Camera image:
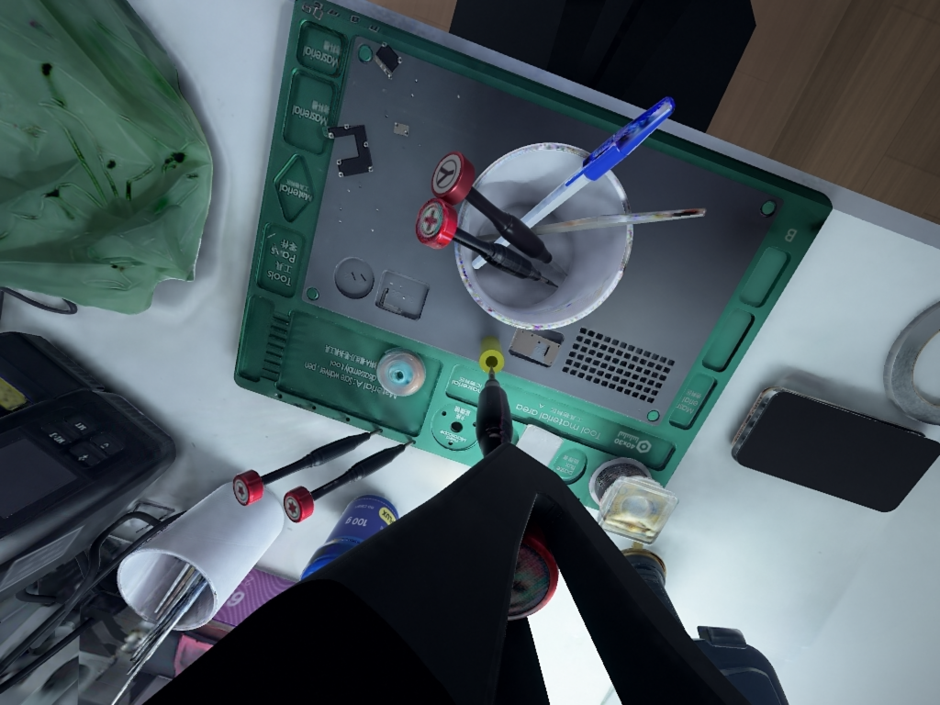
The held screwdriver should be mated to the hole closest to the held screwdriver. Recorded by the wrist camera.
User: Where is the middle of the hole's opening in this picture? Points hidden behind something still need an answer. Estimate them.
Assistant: (491, 361)
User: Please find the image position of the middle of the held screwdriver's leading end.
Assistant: (491, 366)
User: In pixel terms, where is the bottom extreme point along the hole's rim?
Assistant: (491, 367)
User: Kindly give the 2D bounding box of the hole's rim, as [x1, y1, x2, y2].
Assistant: [485, 355, 497, 367]
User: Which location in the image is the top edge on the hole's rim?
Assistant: (491, 355)
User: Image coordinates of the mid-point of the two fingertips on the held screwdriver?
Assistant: (501, 494)
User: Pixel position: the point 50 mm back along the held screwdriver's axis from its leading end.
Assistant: (492, 396)
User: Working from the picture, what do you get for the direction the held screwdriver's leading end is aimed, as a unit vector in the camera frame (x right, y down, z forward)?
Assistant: [0.06, -0.22, 0.97]
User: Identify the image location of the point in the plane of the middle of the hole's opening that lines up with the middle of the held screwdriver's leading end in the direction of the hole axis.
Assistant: (490, 359)
